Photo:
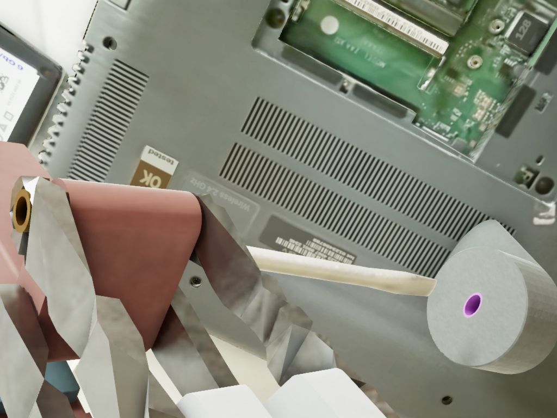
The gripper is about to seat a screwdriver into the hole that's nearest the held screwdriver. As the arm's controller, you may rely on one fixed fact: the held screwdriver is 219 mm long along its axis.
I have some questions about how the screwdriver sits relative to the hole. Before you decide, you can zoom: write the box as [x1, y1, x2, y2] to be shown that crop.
[370, 210, 540, 380]
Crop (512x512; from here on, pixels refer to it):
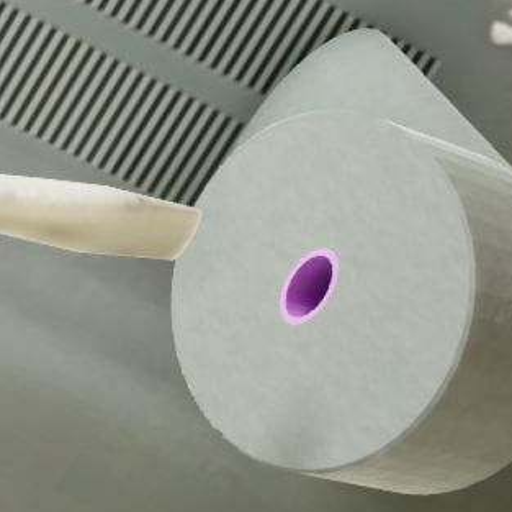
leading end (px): (186, 234)
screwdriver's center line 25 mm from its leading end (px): (39, 212)
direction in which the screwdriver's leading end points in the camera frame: [0.82, 0.17, 0.54]
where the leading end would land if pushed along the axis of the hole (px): (328, 274)
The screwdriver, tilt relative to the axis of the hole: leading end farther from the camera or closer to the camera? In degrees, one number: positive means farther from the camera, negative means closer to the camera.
0.6
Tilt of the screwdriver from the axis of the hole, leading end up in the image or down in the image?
up
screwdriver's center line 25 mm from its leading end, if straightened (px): (42, 193)
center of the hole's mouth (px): (308, 286)
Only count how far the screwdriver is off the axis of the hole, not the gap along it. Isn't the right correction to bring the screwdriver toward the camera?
No
